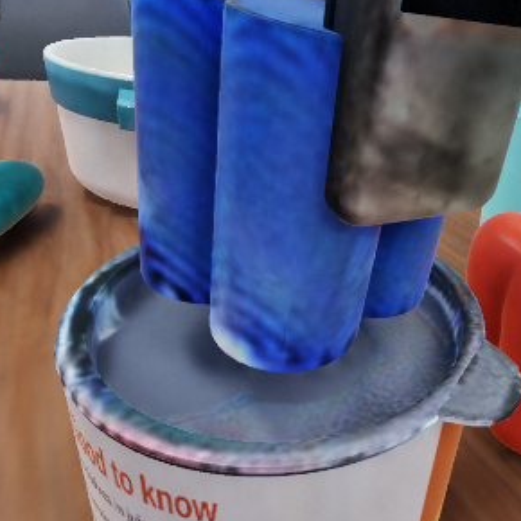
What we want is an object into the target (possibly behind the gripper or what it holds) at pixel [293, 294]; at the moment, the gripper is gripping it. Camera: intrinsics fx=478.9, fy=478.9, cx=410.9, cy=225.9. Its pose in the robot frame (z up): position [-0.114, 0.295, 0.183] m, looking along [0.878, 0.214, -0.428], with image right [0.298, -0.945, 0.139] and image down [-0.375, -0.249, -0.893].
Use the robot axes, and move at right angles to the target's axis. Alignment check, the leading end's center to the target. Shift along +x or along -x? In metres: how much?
+x, 0.0003 m
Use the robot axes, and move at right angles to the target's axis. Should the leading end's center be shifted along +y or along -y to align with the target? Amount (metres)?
-y, 0.0002 m
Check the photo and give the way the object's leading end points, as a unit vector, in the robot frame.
[0.00, 0.08, -1.00]
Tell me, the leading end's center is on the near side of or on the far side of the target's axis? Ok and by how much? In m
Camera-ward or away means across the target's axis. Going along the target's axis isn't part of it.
Near side, 0.0002 m
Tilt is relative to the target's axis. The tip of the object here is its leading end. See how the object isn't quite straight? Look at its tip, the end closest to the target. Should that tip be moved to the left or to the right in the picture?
Right
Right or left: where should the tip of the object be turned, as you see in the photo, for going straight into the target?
right
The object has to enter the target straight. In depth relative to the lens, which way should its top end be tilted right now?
Away from the lens
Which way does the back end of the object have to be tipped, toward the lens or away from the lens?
Away from the lens
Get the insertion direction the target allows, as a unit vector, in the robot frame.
[0.00, 0.00, -1.00]
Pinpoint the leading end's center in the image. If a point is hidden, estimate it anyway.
[292, 274]
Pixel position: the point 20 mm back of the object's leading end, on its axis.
[307, 159]
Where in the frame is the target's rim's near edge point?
[288, 440]
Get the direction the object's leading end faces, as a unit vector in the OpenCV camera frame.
[-0.22, 0.87, 0.44]
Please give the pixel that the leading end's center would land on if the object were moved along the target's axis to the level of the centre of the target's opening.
[291, 295]
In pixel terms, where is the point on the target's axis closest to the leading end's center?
[294, 273]
